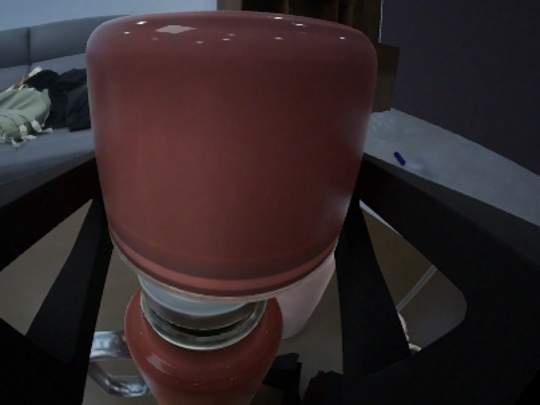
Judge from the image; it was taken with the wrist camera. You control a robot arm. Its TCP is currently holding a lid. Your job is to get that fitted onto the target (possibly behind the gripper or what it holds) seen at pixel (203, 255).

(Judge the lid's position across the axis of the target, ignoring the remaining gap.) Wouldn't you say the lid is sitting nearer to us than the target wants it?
Yes
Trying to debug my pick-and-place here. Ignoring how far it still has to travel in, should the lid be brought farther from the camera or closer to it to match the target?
Farther
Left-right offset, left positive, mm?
-6.3 mm
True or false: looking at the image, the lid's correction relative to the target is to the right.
False
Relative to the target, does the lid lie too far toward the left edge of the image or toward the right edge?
It lies too far toward the right edge.
